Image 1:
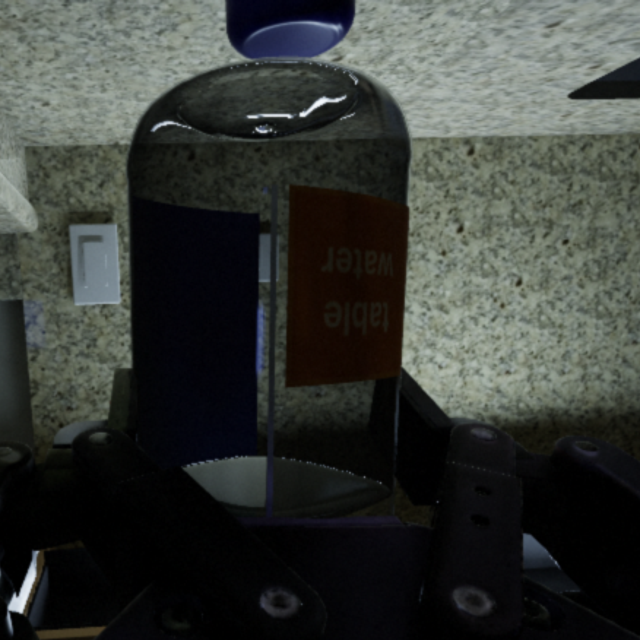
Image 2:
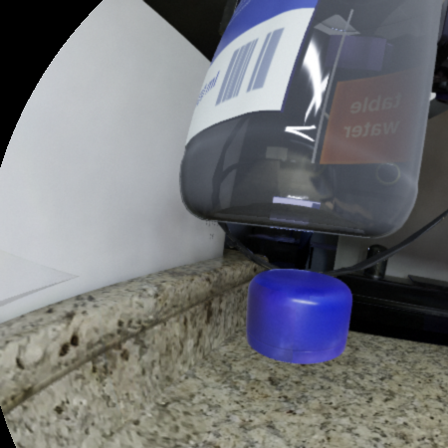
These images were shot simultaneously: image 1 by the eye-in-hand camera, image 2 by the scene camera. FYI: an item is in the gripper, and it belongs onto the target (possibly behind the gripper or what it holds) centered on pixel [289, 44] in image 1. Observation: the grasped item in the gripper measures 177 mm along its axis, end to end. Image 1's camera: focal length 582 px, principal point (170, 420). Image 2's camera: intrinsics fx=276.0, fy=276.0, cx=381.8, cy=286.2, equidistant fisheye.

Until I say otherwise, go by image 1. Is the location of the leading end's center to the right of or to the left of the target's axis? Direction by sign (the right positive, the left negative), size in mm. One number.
-5.8
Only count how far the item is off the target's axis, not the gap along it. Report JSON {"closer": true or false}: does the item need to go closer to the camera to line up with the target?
{"closer": false}
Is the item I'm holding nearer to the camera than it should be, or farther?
It's nearer than it should be.
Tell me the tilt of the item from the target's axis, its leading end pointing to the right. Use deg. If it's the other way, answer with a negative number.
1
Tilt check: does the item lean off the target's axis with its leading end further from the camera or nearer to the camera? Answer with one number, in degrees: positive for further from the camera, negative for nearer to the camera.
1
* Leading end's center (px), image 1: (265, 102)
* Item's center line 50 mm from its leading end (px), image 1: (262, 308)
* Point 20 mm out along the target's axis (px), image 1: (289, 131)
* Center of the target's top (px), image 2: (302, 276)
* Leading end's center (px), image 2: (289, 227)
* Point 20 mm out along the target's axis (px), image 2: (312, 206)
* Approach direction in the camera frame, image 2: [-0.18, 0.96, 0.20]
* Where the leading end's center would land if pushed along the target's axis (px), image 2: (283, 272)
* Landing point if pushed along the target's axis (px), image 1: (265, 43)
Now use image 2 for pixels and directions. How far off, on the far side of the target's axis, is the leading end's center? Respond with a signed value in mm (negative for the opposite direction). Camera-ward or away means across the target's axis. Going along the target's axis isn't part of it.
2.3
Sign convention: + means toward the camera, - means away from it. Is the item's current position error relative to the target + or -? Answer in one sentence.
The error is -.
